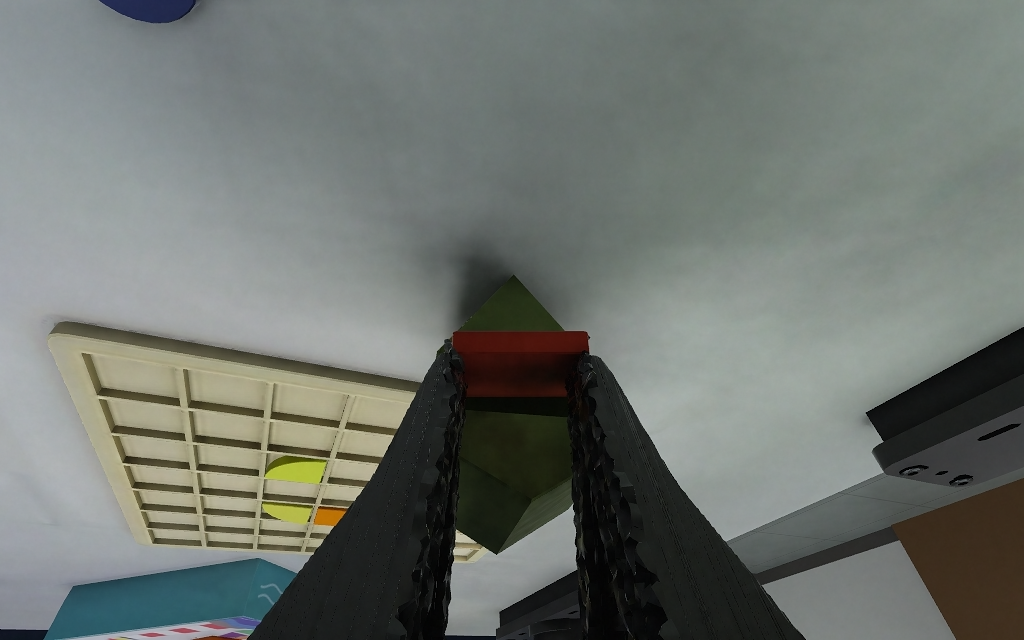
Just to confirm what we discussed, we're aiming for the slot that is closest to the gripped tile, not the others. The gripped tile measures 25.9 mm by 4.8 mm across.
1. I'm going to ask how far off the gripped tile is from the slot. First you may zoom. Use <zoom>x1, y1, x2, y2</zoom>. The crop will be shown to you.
<zoom>380, 270, 620, 510</zoom>
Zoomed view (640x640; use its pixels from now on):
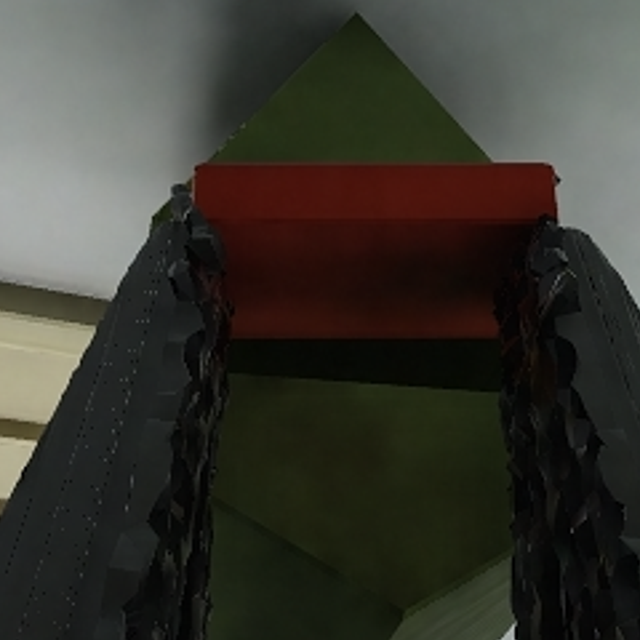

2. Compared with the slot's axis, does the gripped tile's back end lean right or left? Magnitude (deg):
Left, 4°

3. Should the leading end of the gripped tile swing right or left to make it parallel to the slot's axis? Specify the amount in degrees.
Left, 4°
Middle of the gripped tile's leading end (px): (360, 313)

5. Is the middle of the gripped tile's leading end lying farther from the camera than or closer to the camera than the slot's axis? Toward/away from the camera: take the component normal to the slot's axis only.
Closer

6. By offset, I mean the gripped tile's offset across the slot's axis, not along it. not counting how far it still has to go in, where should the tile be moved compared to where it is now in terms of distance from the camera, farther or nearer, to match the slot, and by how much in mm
farther, 2.7 mm
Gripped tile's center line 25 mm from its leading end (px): (375, 196)
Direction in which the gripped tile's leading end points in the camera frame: [-0.04, 0.46, 0.89]
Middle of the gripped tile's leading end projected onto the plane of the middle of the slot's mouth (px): (344, 352)

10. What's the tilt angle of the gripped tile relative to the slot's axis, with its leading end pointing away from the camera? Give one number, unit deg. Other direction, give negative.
18

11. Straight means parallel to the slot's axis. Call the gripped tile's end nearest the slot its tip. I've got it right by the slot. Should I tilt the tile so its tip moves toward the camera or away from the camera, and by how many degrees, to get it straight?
Tip toward the camera, 18°
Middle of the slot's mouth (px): (383, 343)
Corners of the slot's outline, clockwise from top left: (225, 290), (527, 316), (541, 396), (223, 372)

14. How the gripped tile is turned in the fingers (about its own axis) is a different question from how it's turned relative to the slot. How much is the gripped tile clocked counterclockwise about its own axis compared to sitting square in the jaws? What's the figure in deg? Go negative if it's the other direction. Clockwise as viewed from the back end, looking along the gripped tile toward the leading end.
2
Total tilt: 18°
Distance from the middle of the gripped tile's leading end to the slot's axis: 4.1 mm
